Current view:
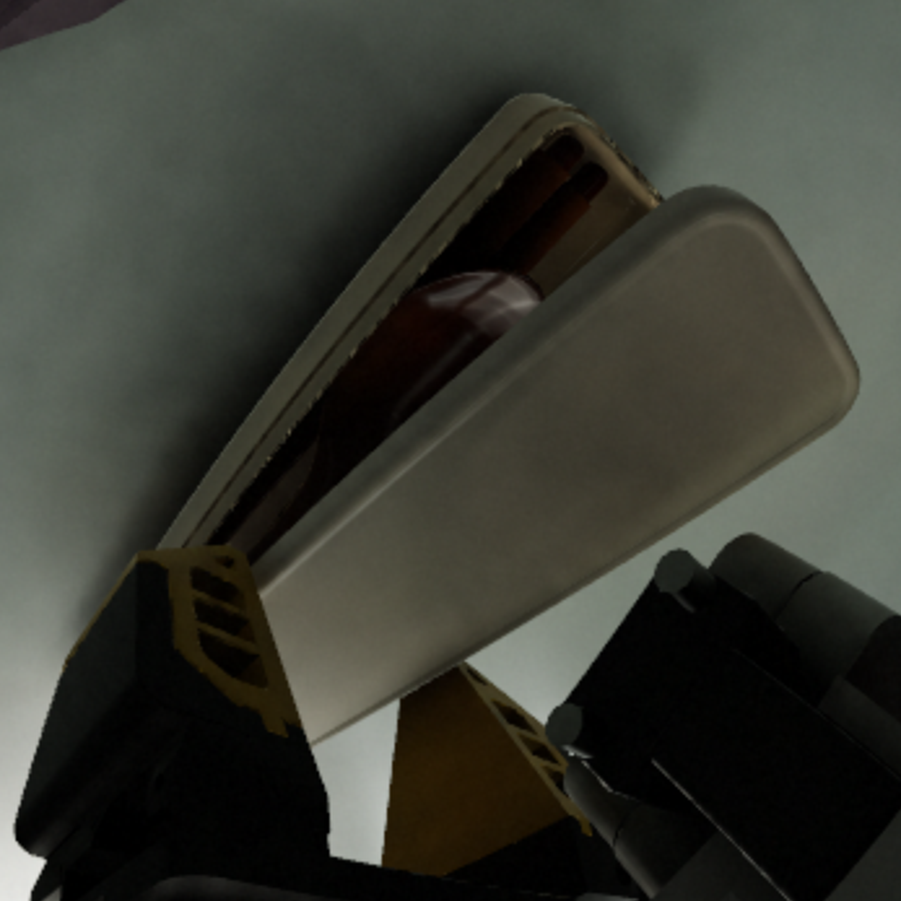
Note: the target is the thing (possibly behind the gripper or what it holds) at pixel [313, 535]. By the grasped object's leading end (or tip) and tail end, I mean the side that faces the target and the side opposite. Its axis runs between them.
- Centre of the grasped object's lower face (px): (340, 622)
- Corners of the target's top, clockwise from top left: (573, 99), (704, 250), (194, 753), (67, 736)
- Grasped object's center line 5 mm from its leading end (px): (340, 640)
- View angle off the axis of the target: 48 degrees
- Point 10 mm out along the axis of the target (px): (321, 564)
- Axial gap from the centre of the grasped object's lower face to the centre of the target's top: 30 mm
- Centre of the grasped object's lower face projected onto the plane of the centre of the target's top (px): (313, 529)
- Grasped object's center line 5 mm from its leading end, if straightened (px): (345, 640)
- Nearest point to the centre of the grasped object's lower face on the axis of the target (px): (339, 628)

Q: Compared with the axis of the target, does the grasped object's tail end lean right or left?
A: Left

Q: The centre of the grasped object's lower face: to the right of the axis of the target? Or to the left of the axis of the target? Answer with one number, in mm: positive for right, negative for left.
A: 1

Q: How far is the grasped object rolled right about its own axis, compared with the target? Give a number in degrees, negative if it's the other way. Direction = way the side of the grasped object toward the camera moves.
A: 1

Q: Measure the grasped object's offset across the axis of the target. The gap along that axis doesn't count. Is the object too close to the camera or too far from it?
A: Too close
